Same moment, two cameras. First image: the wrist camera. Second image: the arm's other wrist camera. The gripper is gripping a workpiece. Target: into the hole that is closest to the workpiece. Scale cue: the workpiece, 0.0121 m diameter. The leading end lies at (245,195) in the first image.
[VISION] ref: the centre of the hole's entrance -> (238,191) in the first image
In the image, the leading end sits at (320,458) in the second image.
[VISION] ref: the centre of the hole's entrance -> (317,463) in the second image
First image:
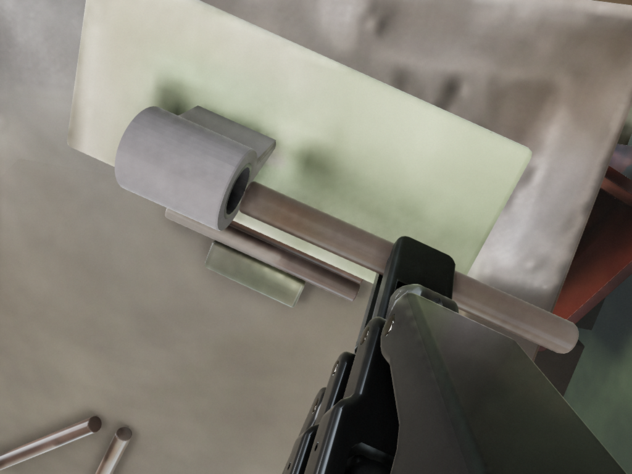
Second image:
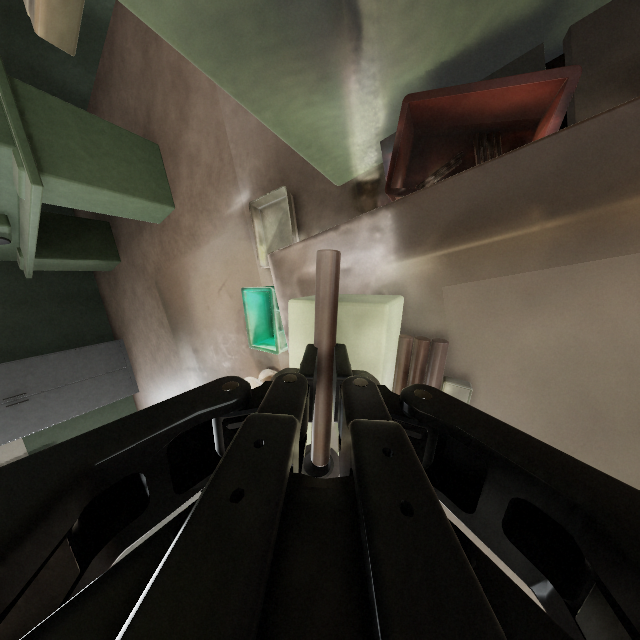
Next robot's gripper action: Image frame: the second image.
It's lined up and straight, so guide it straight in.

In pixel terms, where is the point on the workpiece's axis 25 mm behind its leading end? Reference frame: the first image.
(310,224)

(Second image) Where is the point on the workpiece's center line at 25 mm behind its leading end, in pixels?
(321,424)

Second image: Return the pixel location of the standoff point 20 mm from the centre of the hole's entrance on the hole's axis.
(317,436)

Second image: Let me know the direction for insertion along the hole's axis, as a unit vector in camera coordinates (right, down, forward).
[-0.02, 0.97, 0.24]

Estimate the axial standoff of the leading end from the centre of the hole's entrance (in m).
0.0025

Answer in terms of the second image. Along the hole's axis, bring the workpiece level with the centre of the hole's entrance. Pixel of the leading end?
(320,461)

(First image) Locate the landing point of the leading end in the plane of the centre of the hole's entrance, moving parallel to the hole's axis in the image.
(239,192)
